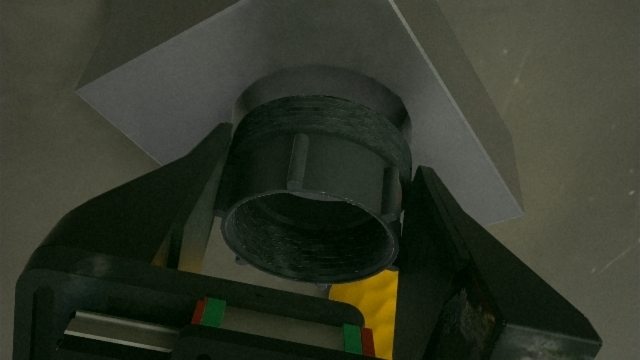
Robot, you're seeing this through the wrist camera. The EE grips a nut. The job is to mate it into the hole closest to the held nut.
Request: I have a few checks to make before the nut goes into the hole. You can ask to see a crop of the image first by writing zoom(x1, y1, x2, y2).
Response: zoom(150, 0, 510, 360)
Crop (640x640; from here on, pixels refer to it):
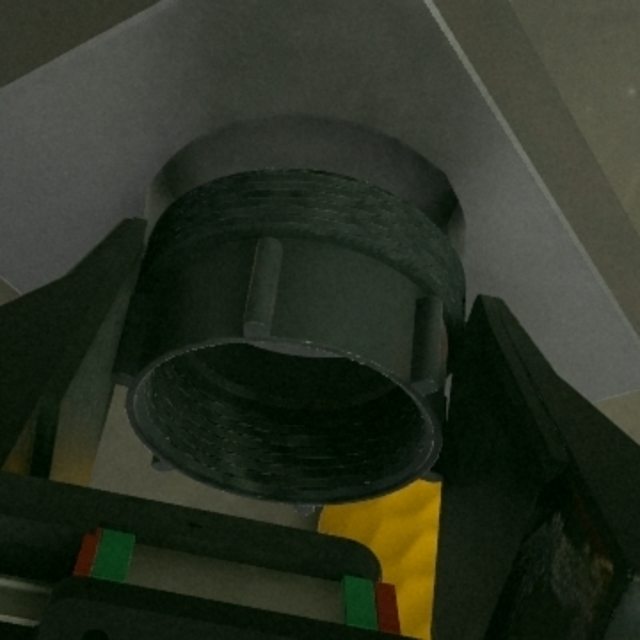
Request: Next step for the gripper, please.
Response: Swing the nut's rear end 3° to the near side, pivoting on its leading end. Shift the nut 5.4 mm to the far side. Then push it straight in.
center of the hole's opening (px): (304, 240)
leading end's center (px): (304, 277)
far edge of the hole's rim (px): (293, 342)
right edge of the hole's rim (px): (467, 257)
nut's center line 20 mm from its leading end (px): (290, 369)
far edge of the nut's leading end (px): (295, 365)
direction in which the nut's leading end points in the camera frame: [0.12, -0.80, 0.59]
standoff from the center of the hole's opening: 14.2 mm
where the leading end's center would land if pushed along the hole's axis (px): (309, 220)
